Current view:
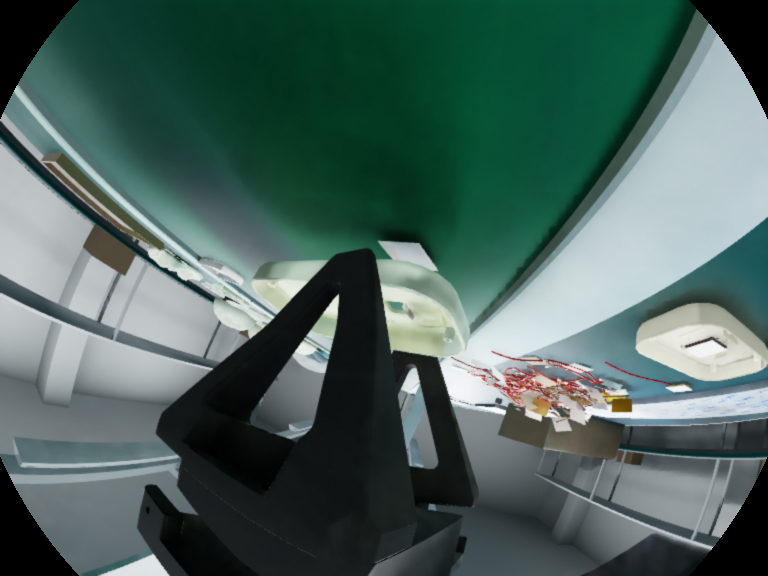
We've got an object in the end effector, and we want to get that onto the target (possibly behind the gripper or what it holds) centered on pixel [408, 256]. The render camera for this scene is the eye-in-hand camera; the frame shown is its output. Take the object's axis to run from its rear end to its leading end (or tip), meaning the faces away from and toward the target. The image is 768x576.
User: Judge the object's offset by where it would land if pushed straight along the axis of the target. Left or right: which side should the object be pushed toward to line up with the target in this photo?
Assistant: right
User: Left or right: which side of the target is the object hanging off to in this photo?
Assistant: left
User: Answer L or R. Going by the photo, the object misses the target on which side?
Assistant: L
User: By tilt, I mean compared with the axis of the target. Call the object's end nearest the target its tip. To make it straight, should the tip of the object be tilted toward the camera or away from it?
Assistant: The tip should be tilted 8.7° toward the camera.
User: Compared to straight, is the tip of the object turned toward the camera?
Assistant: No
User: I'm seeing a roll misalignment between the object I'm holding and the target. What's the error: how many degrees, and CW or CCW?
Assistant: 1.8° CW
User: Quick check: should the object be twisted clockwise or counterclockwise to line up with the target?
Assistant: counterclockwise
